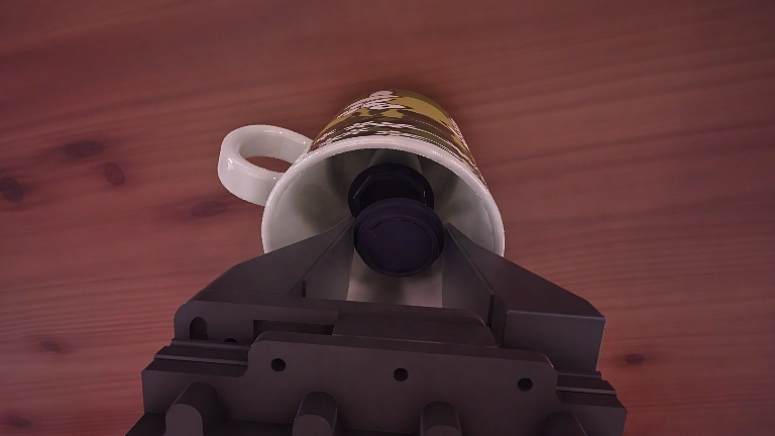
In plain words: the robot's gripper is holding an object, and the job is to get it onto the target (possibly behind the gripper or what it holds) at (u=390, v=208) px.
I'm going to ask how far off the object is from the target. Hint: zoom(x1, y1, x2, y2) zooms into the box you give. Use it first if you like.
zoom(290, 130, 460, 300)
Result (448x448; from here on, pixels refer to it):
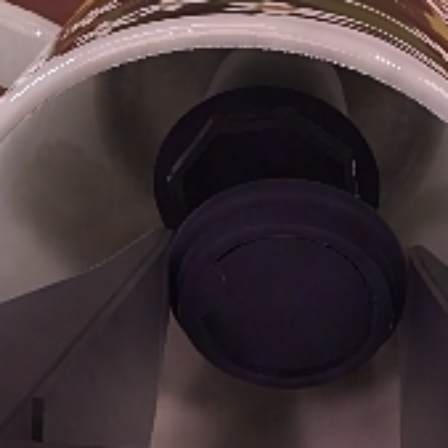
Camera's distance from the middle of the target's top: 16.0 cm
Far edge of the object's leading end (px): (277, 369)
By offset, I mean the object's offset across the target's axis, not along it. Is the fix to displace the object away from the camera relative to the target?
No
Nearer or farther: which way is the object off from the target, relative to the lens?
Farther
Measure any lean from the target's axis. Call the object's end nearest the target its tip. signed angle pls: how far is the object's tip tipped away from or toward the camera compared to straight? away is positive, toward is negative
-4°
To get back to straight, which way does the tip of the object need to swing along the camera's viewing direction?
Away from the camera
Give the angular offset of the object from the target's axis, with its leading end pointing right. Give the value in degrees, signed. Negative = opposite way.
-1
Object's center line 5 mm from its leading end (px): (285, 301)
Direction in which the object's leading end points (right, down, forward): [0.06, -0.58, 0.81]
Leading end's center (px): (286, 280)
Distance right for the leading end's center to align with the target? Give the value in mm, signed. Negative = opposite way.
-4.3
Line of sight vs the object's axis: 38°
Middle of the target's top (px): (265, 206)
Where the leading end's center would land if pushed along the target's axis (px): (289, 243)
